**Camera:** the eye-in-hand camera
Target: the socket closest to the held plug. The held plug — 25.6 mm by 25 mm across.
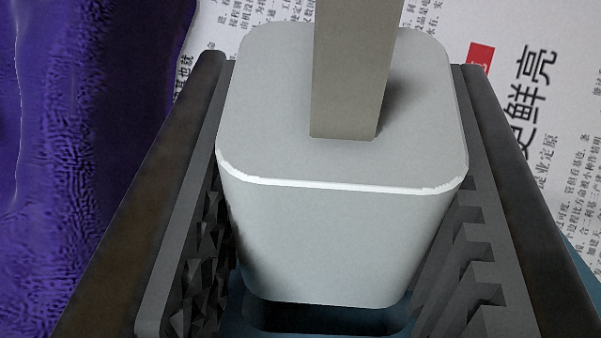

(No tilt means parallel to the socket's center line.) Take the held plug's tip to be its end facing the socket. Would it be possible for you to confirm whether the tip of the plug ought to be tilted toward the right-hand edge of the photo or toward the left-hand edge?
It ought to be tilted toward the right-hand edge.
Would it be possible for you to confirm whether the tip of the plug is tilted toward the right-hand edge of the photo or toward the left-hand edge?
It is tilted toward the left-hand edge.
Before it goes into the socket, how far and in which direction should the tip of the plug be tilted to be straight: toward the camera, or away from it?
24° toward the camera
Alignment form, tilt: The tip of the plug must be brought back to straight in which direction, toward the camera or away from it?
The tip must be brought back 24° toward the camera.
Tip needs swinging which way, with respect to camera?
Toward the camera.
